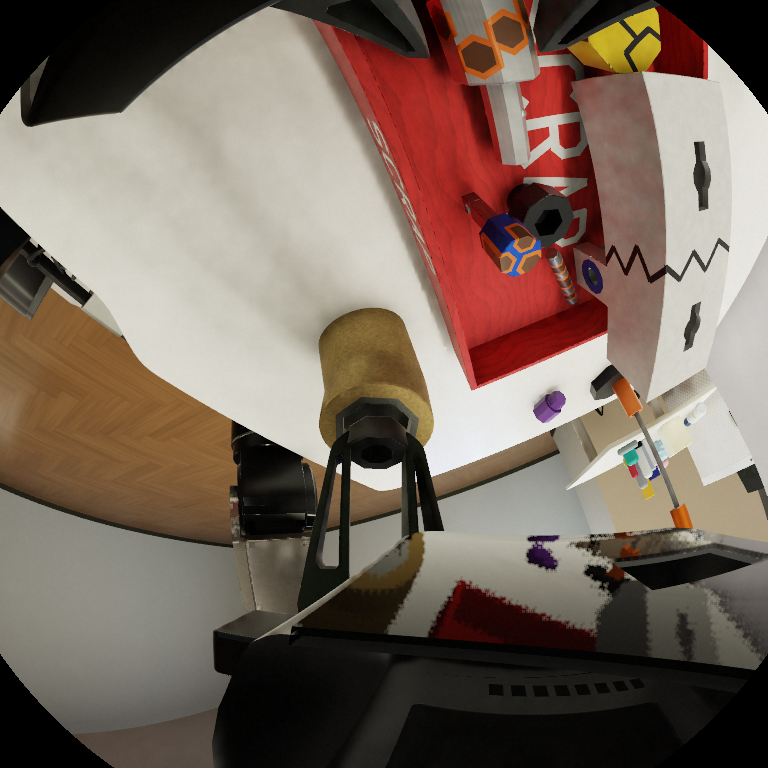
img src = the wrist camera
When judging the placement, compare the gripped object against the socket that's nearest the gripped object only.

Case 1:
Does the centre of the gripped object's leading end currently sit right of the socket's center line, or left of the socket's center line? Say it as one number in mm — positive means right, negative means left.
0.0
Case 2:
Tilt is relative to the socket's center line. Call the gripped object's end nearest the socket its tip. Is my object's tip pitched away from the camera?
No.
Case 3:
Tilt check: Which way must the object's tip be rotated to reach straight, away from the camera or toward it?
The tip must be rotated 6.7° away from the camera.
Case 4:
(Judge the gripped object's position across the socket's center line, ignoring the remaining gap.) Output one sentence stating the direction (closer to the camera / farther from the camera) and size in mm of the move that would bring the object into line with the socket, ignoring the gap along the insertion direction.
Move it 2.0 mm farther from the camera.
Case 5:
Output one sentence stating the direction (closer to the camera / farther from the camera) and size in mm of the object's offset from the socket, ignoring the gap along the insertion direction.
The object is 2.0 mm closer to the camera.
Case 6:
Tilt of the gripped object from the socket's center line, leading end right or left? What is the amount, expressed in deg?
0.3° left
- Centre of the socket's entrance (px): (376, 429)
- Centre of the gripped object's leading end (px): (376, 433)
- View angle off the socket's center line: 44.3°
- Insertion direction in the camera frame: [-0.03, -0.59, 0.81]
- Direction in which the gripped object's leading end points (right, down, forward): [-0.03, -0.68, 0.73]
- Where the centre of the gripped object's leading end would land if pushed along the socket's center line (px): (376, 426)
